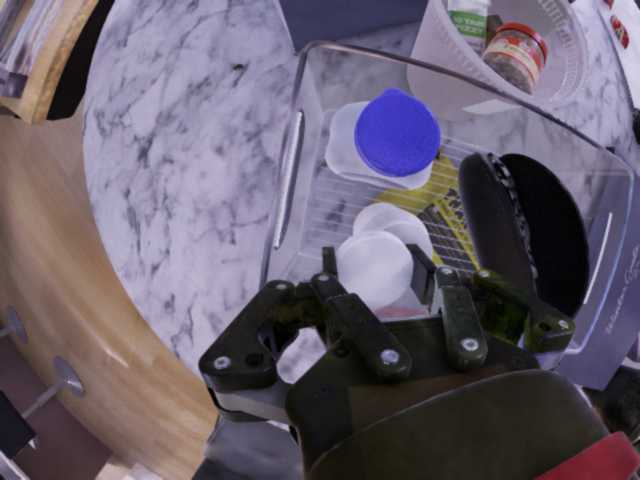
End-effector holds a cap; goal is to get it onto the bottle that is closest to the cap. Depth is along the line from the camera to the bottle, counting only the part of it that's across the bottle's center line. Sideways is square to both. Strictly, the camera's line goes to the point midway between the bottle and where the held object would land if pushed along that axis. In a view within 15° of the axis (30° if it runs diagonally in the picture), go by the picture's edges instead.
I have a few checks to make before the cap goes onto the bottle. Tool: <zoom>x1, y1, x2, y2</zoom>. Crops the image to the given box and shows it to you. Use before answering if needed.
<zoom>260, 160, 500, 400</zoom>
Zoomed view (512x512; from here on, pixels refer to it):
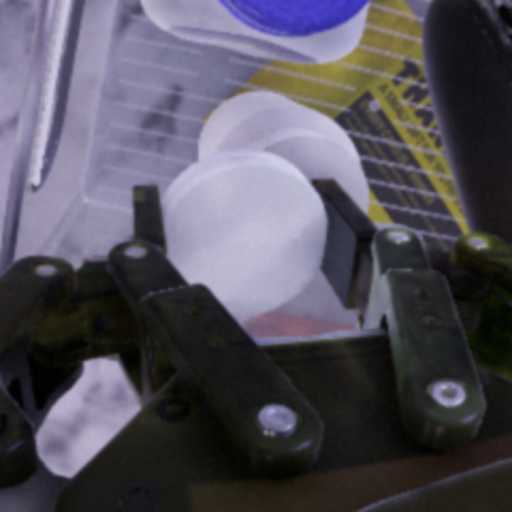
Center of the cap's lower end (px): x=237, y=227
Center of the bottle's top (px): x=303, y=205
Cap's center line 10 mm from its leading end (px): x=244, y=244
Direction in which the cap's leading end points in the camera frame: [-0.02, -0.36, 0.93]
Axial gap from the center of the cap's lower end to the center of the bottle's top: 5.1 mm
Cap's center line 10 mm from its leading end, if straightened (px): x=241, y=238
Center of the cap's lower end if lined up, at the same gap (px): x=307, y=210
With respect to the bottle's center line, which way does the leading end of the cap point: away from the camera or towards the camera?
Towards
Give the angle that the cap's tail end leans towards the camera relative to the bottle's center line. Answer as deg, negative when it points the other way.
-10.3
